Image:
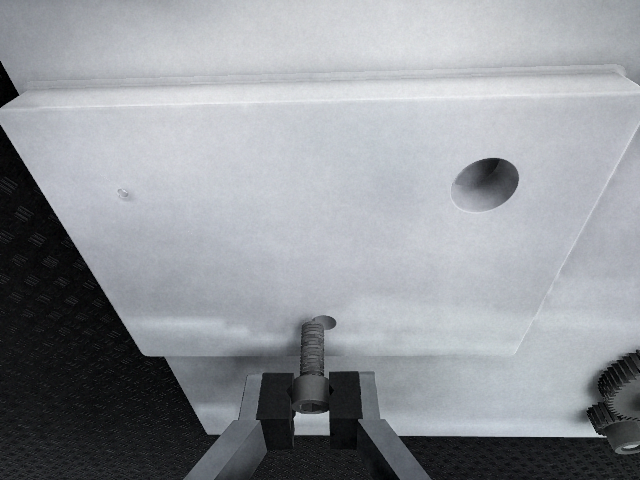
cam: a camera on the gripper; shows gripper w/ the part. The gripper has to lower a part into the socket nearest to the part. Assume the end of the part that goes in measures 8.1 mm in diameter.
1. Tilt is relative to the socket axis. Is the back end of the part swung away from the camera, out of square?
Yes
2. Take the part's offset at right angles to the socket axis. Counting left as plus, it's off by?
3.9 mm
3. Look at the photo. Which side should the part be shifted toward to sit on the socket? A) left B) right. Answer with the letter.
B
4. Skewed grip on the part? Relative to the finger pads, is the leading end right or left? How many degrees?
0°
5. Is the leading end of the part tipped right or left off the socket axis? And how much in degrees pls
1° left
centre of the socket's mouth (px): (323, 323)
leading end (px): (312, 327)
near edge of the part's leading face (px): (313, 321)
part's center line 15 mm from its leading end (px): (312, 366)
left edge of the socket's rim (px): (311, 323)
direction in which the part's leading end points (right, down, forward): [0.01, -0.73, 0.68]
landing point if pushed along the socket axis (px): (313, 322)
